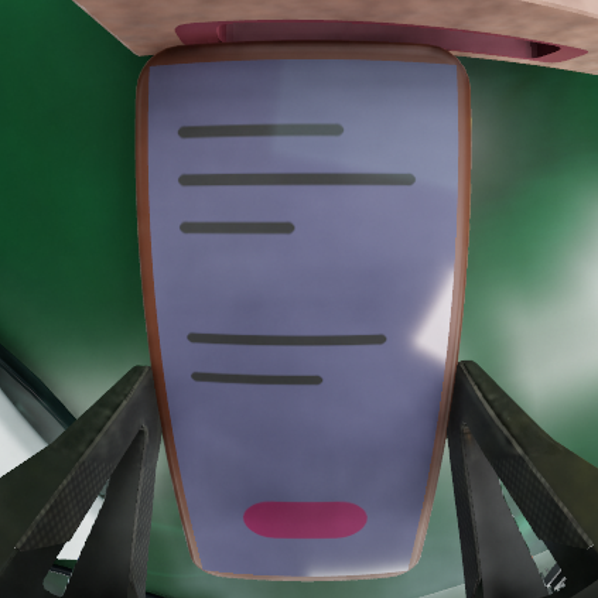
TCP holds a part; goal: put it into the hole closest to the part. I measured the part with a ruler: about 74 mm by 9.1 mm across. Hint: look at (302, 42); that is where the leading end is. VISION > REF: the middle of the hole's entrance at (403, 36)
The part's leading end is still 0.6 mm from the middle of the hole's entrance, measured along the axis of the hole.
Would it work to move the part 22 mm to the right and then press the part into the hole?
No. Turn the part 6° clockwise, as seen from its back end. Then make that move, and push it straight in.
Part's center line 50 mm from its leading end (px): (303, 269)
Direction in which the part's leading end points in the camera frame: [0.00, -0.99, -0.11]
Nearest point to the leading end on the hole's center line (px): (403, 39)
